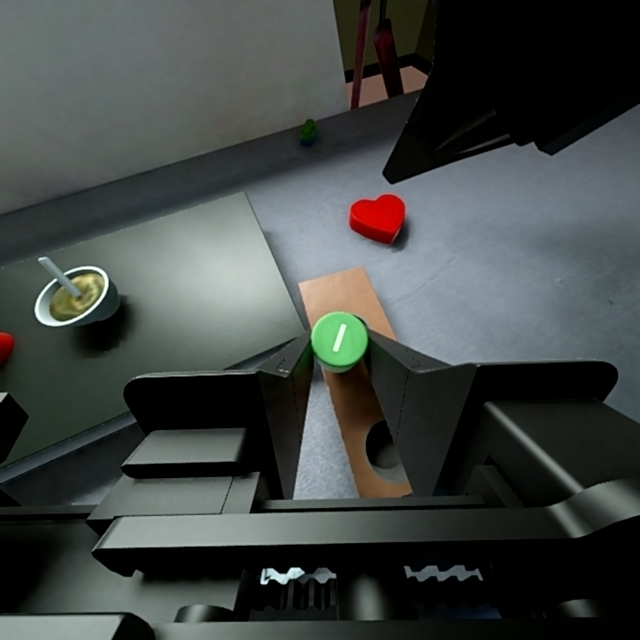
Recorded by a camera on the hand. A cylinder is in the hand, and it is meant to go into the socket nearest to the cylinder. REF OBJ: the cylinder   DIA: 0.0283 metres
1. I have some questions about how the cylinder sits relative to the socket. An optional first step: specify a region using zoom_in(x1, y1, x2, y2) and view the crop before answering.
zoom_in(270, 300, 400, 430)
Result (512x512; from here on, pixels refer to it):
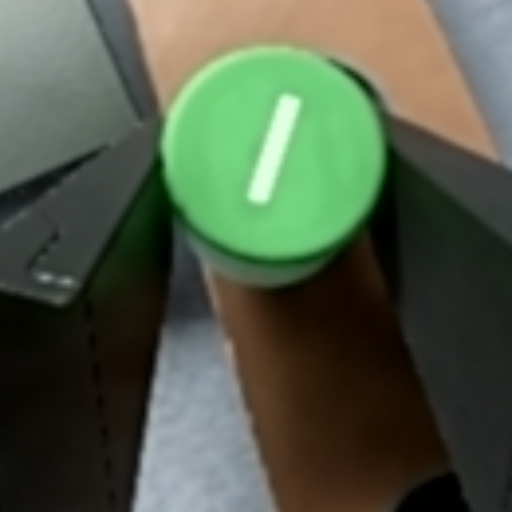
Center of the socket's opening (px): (312, 132)
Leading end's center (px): (263, 195)
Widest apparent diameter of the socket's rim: 166 px
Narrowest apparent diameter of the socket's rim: 154 px
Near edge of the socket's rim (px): (289, 208)
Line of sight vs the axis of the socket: 19°
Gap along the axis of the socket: 9.0 mm
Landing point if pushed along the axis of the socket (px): (260, 207)
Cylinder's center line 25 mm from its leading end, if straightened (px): (272, 152)
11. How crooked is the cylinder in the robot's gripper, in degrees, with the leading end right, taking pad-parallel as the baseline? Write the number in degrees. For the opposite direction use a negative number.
0
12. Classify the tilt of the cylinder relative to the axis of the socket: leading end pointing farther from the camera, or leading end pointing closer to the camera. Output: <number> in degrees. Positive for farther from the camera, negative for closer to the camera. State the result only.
1
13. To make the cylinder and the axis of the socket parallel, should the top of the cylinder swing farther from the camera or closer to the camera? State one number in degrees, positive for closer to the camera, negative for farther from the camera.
-1
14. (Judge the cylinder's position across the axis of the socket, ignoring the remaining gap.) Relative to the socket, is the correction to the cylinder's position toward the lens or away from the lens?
Away from the lens
